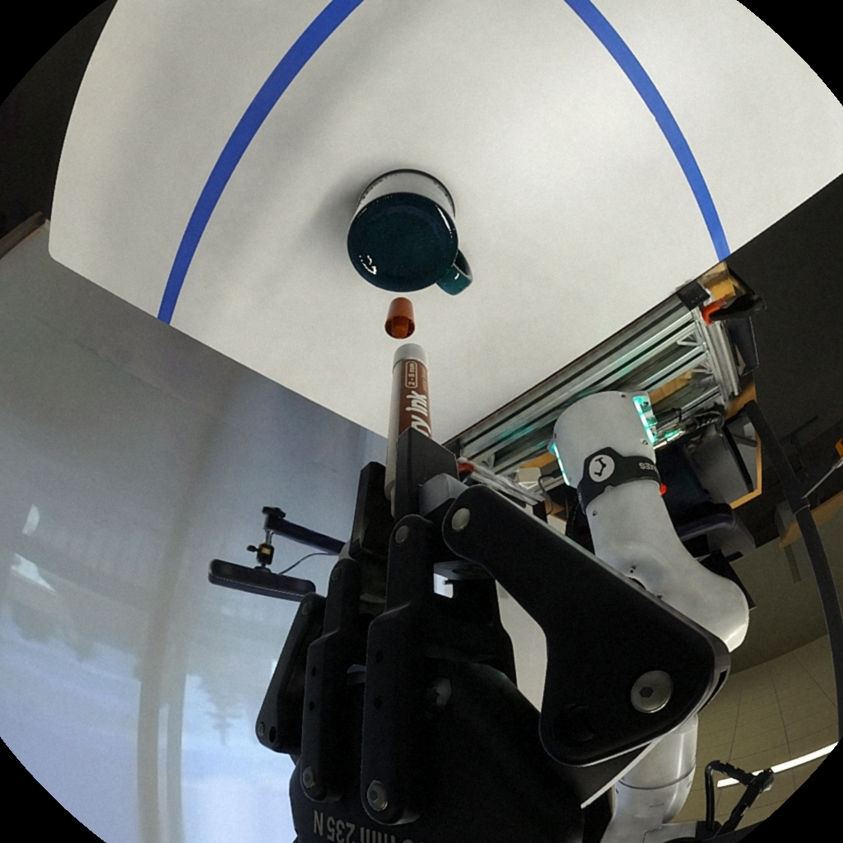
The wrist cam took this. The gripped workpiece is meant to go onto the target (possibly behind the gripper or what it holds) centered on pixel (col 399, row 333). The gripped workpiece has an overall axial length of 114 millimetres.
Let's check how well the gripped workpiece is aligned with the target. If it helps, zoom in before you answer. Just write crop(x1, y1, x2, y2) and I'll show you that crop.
crop(360, 300, 480, 420)
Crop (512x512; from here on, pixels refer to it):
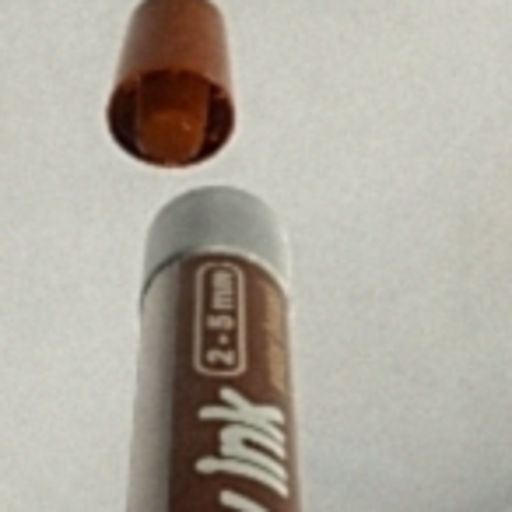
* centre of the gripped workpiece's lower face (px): (216, 248)
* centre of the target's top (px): (169, 142)
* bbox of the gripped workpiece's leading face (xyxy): [144, 184, 288, 310]
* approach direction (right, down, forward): [0.00, -0.78, 0.63]
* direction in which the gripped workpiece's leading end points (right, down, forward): [-0.02, -0.62, 0.78]
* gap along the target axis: 22 mm
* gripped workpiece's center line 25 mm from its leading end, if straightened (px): (212, 393)
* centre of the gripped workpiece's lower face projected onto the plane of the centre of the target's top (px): (219, 142)
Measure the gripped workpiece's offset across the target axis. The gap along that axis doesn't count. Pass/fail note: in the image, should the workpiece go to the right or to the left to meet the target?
To the left
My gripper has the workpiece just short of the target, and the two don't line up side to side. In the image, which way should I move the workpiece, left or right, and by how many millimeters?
Left, 7 mm
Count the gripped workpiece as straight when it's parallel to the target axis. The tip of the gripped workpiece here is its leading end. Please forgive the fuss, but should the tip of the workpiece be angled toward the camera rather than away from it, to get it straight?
Yes
